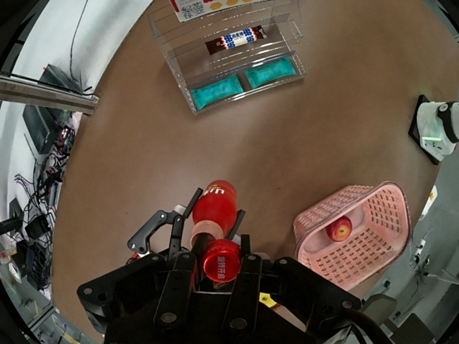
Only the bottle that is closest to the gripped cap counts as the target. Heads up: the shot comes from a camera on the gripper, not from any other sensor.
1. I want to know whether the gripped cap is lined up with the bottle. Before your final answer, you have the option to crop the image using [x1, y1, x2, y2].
[160, 200, 270, 310]
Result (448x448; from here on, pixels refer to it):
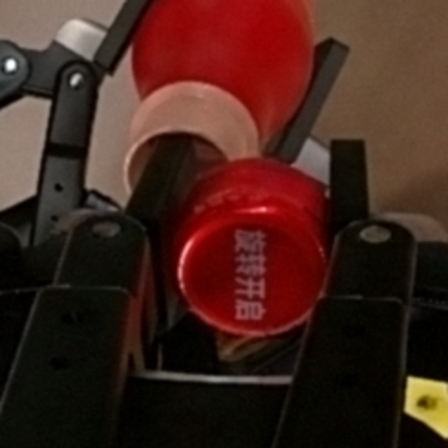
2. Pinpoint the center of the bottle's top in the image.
(180, 180)
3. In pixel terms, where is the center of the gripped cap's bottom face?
(257, 223)
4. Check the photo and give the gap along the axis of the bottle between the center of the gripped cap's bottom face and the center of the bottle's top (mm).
12.7 mm
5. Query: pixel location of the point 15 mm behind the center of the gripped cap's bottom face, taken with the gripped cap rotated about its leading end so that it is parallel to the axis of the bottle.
(250, 267)
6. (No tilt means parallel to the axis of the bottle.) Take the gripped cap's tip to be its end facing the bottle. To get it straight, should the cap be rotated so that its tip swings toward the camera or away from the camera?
Toward the camera
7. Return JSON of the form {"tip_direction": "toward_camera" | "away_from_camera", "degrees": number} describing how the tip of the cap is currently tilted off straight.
{"tip_direction": "away_from_camera", "degrees": 3}
